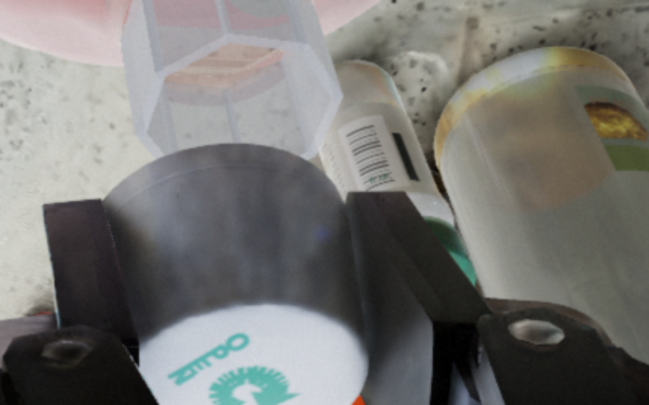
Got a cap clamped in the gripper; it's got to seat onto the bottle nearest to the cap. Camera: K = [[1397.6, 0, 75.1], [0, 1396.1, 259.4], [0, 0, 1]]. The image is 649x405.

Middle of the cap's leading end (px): x=215, y=238
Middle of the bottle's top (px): x=238, y=115
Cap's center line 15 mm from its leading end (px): x=232, y=329
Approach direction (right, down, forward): [-0.08, -0.72, 0.69]
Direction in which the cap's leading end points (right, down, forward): [-0.06, -0.73, 0.68]
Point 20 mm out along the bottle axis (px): x=263, y=223
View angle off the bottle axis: 42.0°
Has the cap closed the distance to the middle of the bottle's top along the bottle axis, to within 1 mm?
No
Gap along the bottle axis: 17.2 mm
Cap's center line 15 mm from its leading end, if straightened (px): x=233, y=329
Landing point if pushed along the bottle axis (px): x=196, y=146
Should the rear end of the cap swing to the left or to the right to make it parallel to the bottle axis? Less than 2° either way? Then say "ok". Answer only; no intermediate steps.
ok
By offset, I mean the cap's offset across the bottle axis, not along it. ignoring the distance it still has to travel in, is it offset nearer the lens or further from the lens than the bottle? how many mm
further from the lens, 3.7 mm
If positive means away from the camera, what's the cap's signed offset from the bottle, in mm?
+3.7 mm
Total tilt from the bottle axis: 0.8°
